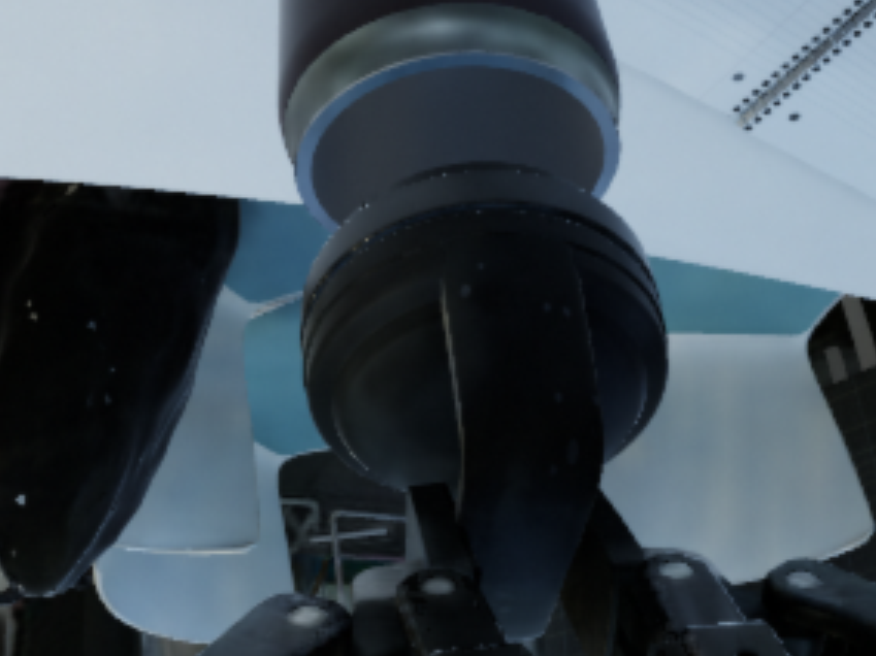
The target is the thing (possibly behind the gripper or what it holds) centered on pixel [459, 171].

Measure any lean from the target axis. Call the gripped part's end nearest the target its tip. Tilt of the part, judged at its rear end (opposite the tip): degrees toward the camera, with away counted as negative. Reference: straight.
14°
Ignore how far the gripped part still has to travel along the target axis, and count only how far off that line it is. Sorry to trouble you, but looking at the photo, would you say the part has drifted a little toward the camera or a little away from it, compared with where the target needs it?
away
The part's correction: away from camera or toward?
Toward the camera.
